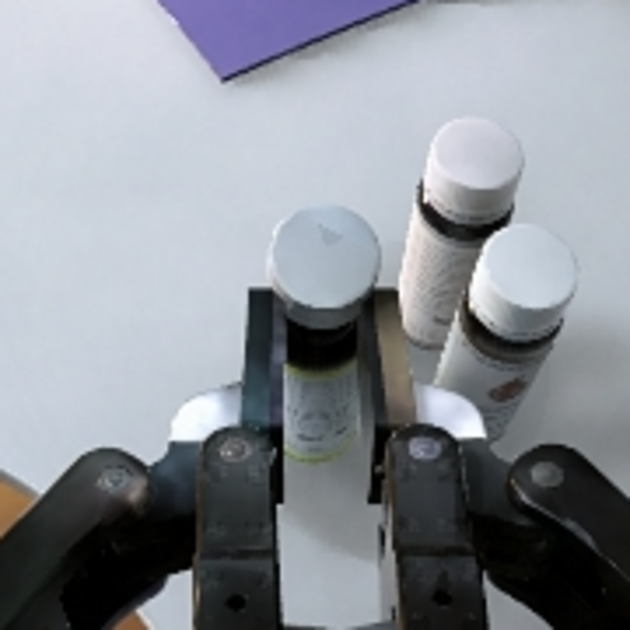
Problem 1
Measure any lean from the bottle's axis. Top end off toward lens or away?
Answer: toward
